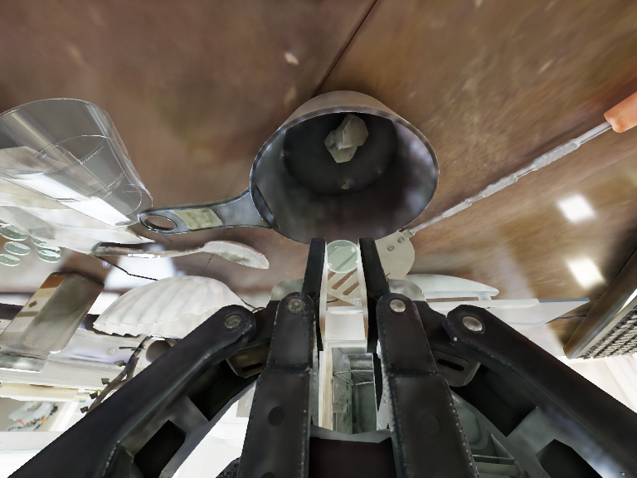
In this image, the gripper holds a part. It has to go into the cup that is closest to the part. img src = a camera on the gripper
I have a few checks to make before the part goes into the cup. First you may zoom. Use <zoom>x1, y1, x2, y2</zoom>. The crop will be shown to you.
<zoom>130, 0, 520, 390</zoom>
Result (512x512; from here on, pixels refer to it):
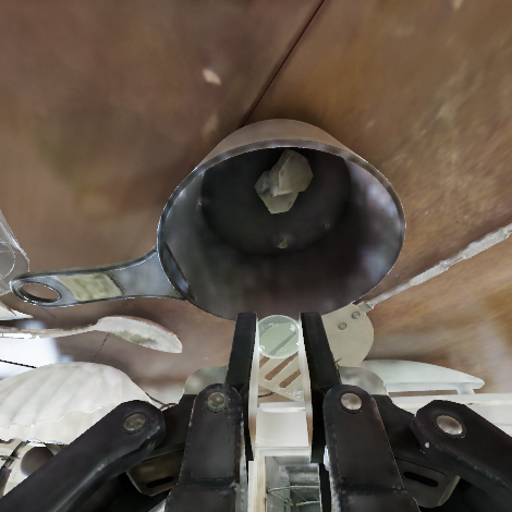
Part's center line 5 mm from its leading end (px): x=277, y=340
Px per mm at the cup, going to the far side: 2.0
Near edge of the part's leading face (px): x=277, y=312
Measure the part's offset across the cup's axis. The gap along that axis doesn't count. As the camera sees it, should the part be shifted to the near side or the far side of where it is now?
the near side
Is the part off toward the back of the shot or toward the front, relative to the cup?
Toward the back
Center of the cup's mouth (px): x=276, y=262
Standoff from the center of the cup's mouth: 20.5 mm
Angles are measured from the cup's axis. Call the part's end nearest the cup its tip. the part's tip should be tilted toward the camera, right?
yes
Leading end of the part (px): x=277, y=331
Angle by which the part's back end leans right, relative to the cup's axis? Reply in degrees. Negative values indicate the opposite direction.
0.6
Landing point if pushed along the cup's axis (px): x=276, y=290
